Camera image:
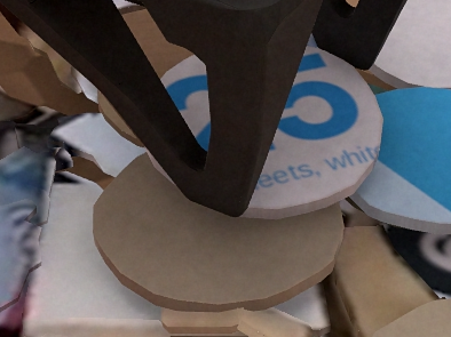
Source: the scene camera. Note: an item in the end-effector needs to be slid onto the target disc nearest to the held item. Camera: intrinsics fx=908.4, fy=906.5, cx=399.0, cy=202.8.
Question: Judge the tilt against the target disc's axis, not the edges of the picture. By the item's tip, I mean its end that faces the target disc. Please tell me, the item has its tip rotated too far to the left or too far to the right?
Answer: Too far to the left.

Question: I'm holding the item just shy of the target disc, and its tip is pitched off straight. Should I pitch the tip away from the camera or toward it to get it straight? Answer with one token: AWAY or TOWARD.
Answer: TOWARD

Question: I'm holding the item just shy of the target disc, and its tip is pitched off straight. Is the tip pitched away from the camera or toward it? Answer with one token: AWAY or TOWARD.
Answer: AWAY

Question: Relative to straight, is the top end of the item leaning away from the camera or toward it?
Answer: It leans 7 degrees toward the camera.

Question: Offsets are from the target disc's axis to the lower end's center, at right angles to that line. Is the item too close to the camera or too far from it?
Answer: Too far

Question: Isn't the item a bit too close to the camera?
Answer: No

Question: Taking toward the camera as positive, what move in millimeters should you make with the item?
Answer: 25.8 mm

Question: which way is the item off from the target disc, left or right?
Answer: right

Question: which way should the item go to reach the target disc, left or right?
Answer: left

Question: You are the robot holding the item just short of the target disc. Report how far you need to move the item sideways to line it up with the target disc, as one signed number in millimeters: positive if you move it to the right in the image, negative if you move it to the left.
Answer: -10.7 mm
